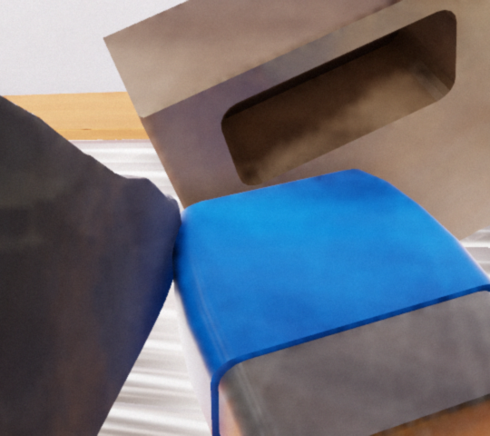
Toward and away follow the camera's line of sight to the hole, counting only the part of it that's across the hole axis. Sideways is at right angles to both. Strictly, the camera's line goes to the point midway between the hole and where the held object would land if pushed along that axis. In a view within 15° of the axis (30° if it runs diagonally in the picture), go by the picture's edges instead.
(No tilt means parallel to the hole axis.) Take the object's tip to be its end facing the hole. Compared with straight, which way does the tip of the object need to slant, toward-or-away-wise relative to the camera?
Toward the camera
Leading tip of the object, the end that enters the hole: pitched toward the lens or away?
Away
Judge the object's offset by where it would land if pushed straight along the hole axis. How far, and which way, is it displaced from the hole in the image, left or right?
23 mm left
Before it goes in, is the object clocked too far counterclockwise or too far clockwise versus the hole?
clockwise
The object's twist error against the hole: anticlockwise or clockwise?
The twist error is clockwise.
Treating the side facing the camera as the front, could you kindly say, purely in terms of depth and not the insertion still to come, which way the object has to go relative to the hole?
Toward the front
